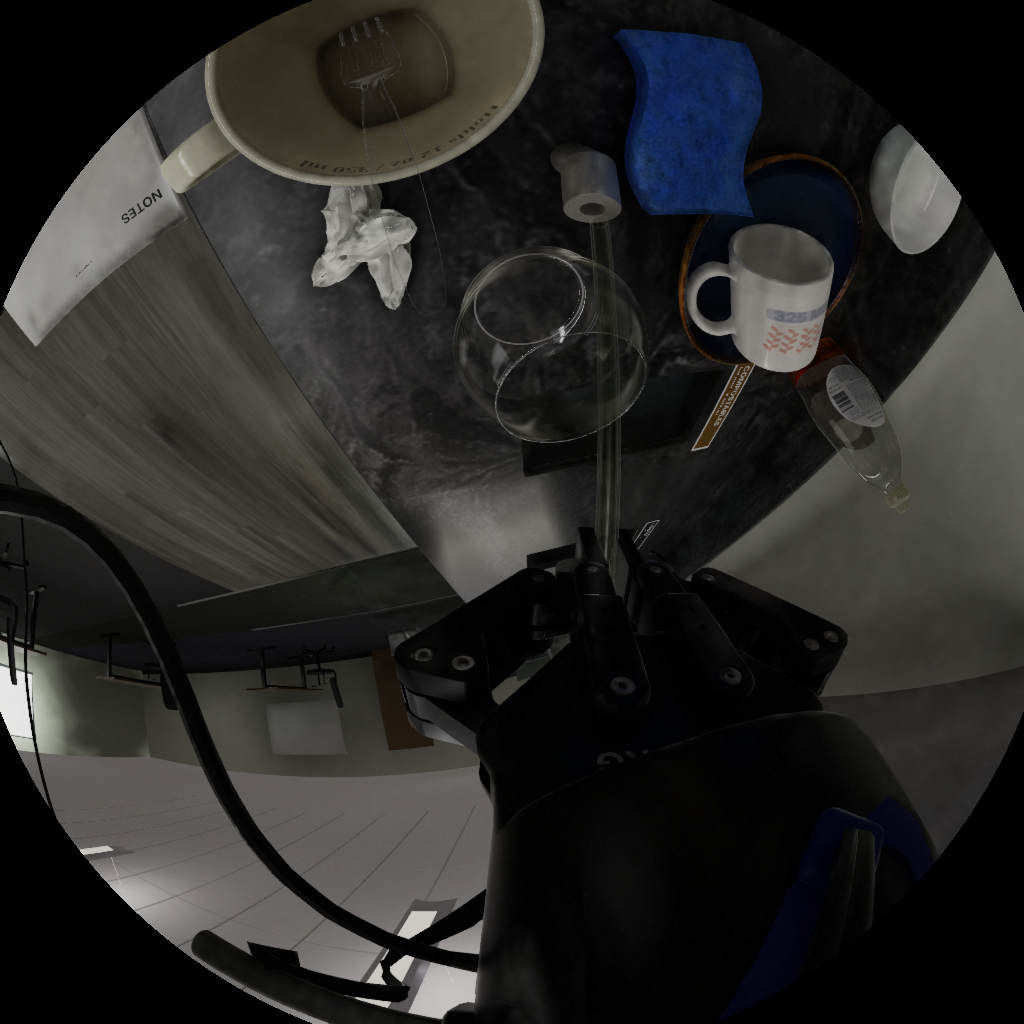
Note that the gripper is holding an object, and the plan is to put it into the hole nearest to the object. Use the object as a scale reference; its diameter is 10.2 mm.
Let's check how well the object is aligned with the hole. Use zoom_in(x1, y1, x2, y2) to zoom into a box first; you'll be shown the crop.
zoom_in(540, 180, 640, 280)
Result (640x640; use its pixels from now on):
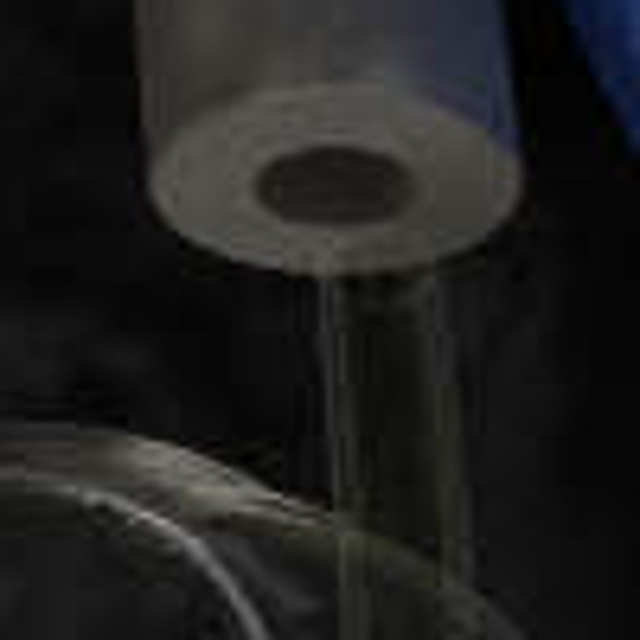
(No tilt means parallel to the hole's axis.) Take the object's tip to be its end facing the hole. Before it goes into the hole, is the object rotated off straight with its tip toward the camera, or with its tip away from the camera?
It's rotated with its tip away from the camera.
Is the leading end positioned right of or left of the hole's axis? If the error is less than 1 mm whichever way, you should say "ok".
right
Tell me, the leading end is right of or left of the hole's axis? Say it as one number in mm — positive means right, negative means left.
+3
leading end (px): (378, 269)
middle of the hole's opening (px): (336, 188)
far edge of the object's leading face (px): (381, 307)
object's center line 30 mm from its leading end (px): (402, 539)
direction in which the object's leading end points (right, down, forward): [0.03, -1.00, -0.02]
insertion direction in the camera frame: [-0.01, -0.97, -0.22]
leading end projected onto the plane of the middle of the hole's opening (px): (371, 200)
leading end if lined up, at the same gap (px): (342, 257)
